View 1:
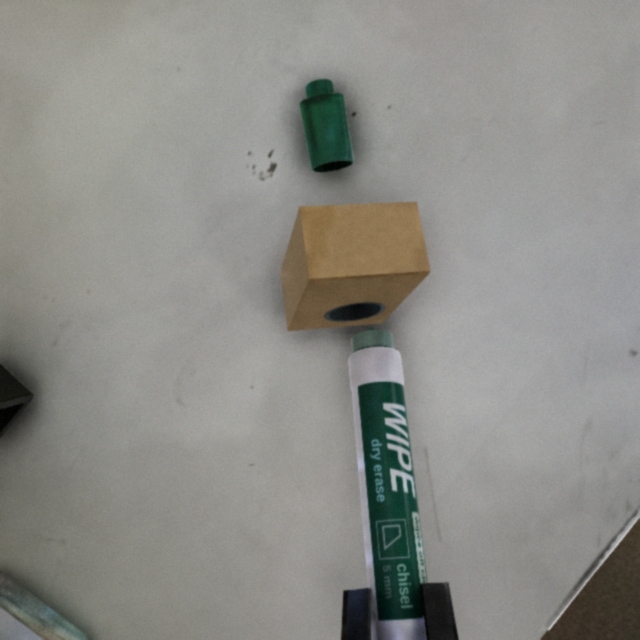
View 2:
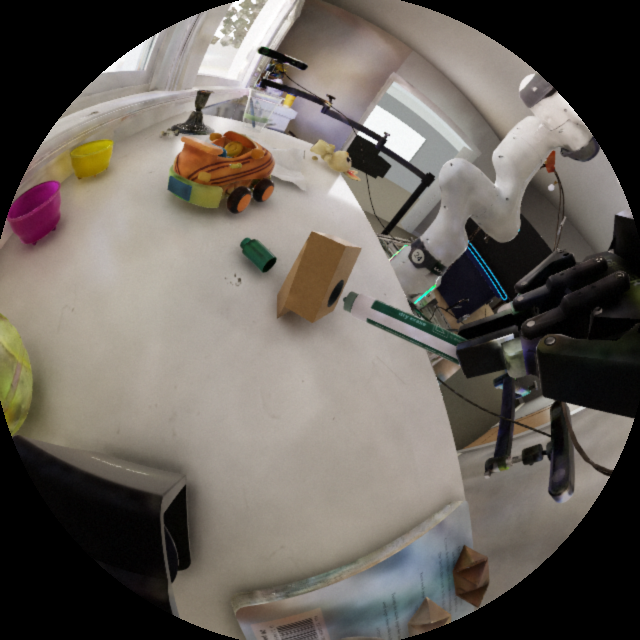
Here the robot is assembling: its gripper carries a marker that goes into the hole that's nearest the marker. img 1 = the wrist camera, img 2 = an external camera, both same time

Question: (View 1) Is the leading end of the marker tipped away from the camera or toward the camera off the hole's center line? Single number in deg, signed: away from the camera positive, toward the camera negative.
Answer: 9

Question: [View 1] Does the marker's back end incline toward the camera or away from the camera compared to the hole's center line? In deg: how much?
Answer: Toward, 9°

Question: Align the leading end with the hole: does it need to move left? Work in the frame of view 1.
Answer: Yes

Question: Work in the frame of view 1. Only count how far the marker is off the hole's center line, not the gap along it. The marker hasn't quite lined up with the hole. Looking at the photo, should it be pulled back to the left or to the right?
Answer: It should be pulled back to the left.

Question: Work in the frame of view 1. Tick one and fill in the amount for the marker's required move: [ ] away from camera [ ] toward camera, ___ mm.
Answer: Toward camera, 3.7 mm
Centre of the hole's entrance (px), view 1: (354, 312)
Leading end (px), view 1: (370, 327)
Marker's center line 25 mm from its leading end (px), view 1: (378, 401)
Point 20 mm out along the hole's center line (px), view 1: (364, 372)
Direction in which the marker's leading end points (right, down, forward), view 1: [-0.06, -0.91, 0.42]
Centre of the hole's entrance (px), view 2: (335, 293)
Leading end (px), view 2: (343, 298)
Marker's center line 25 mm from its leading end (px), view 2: (377, 313)
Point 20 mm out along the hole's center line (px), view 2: (362, 308)
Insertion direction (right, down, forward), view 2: [-0.83, -0.49, 0.26]
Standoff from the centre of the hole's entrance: 4.7 mm
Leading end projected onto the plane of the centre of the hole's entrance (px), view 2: (337, 295)
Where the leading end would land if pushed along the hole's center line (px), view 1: (368, 313)
